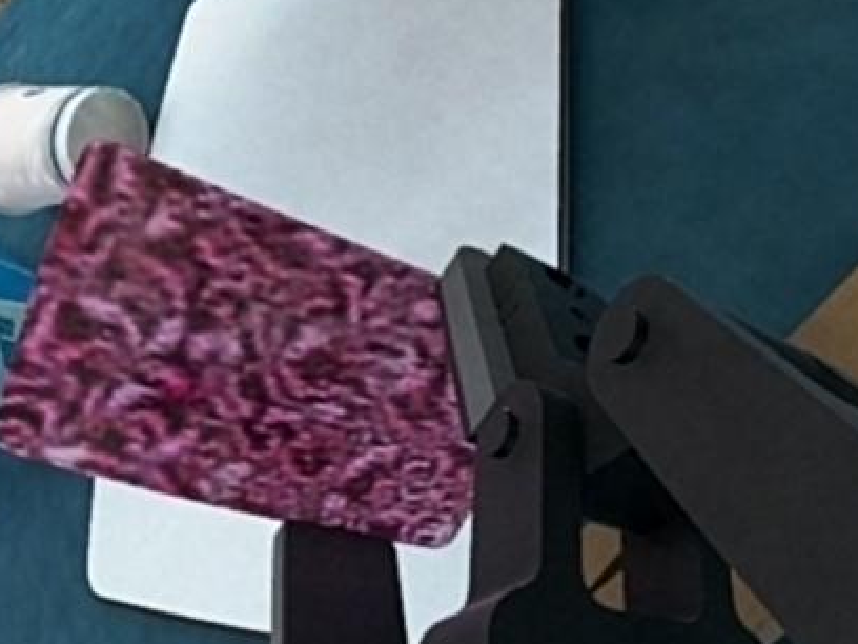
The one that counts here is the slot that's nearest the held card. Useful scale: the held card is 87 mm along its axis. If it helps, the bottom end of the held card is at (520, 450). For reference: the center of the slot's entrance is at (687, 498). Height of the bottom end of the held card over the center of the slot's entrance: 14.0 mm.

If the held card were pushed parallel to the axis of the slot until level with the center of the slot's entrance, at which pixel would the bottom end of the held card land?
(556, 459)

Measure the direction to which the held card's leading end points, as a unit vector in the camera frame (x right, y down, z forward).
[0.75, 0.35, 0.57]

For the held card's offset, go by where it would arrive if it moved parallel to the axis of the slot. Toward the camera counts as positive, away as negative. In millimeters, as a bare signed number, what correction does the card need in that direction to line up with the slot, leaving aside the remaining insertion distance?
27.9

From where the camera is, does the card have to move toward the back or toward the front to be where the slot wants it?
front

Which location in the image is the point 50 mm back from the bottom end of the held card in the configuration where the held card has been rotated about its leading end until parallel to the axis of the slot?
(327, 397)

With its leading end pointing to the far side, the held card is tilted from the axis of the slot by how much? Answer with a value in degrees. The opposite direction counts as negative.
-23
